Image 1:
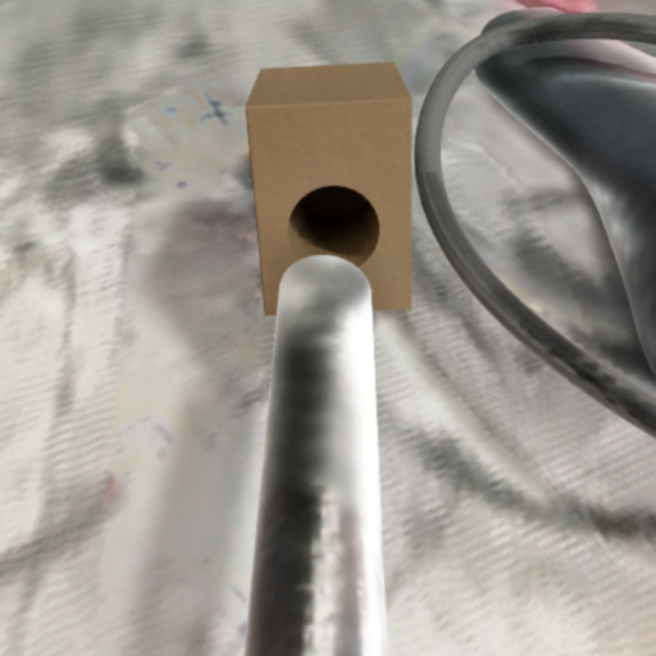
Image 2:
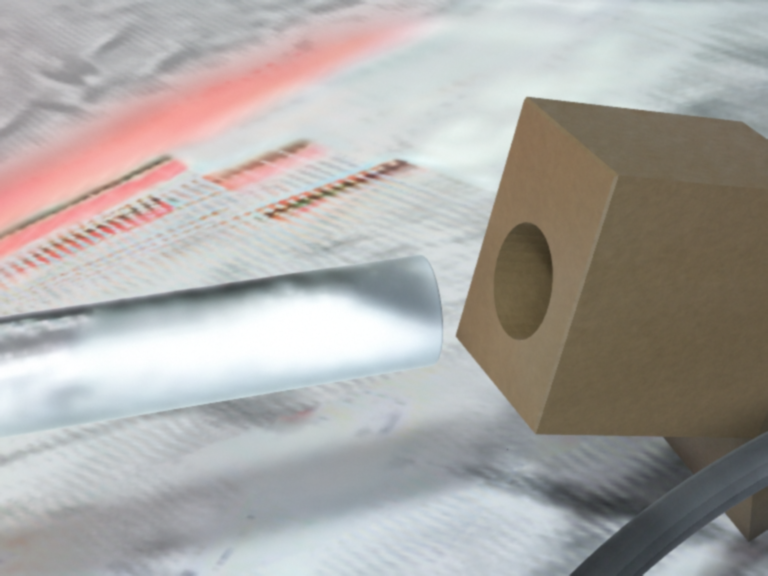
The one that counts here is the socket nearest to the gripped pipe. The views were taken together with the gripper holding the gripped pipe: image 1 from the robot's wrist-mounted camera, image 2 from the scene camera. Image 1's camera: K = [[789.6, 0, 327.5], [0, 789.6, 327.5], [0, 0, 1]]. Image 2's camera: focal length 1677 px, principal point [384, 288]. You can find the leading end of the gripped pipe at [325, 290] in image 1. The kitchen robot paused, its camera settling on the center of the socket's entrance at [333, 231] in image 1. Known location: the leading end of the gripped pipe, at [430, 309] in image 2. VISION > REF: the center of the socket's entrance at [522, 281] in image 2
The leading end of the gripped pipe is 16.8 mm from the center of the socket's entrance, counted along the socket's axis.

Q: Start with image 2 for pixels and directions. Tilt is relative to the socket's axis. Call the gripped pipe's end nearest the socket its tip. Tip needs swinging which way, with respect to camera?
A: Away from the camera.
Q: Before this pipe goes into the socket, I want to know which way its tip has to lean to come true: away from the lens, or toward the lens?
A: Away from the lens
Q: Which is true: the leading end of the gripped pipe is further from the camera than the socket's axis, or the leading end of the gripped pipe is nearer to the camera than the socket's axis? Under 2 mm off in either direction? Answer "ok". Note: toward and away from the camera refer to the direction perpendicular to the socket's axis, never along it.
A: Further
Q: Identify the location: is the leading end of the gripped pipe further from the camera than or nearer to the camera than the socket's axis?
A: Further
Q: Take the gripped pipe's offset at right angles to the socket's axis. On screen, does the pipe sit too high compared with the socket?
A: No
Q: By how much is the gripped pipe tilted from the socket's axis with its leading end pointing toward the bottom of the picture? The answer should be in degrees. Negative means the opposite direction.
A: -11
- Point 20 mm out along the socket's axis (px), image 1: [334, 261]
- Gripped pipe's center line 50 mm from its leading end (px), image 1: [320, 455]
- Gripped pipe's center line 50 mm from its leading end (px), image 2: [178, 348]
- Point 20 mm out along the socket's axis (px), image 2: [431, 275]
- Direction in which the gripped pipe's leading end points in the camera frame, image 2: [0.94, -0.14, 0.29]
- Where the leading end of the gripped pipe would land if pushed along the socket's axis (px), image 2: [505, 313]
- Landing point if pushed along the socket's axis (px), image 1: [324, 263]
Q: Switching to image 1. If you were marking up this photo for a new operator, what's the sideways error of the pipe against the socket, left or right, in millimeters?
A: Left, 2 mm
